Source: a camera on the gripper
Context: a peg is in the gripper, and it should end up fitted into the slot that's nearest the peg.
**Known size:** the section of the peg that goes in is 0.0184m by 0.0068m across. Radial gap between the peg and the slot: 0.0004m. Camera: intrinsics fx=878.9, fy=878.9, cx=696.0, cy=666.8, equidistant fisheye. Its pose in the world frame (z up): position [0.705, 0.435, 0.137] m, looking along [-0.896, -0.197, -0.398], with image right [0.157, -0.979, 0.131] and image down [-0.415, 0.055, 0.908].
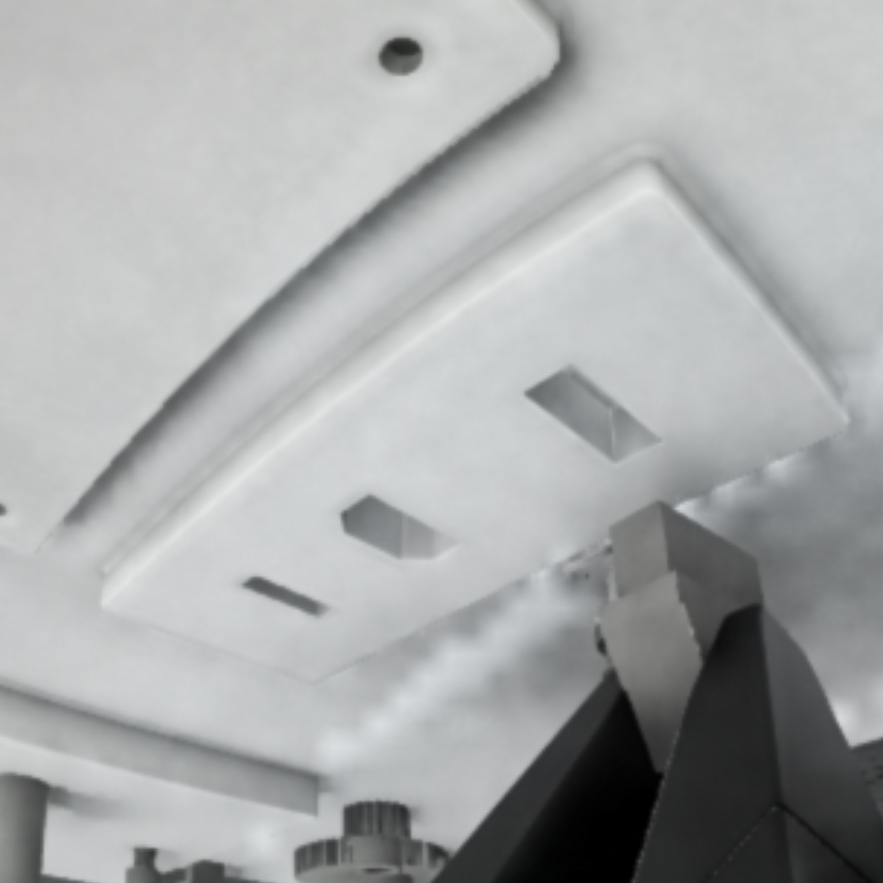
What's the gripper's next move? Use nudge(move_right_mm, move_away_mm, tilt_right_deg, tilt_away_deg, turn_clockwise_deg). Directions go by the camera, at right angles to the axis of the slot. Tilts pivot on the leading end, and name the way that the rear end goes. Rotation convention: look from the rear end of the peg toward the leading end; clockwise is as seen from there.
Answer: nudge(-8.8, 2.6, 0, -1, 5)

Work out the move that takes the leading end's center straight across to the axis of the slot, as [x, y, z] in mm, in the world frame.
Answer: [-4.1, 8.3, 0.0]

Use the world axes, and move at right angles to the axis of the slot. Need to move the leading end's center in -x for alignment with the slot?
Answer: yes

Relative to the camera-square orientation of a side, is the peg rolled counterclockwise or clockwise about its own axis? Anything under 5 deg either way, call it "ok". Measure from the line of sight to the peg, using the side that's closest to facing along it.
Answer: counterclockwise

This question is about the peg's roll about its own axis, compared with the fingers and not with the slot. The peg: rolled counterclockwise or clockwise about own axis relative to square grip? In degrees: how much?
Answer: counterclockwise, 2 deg

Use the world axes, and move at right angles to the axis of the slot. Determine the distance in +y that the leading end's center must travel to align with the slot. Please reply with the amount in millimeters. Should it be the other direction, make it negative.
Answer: 8
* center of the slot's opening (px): (595, 418)
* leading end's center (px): (686, 543)
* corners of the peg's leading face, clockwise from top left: (608, 526), (658, 499), (756, 558), (709, 580)
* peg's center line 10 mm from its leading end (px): (699, 624)
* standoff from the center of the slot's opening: 22 mm
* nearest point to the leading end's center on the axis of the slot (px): (609, 565)
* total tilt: 1 deg
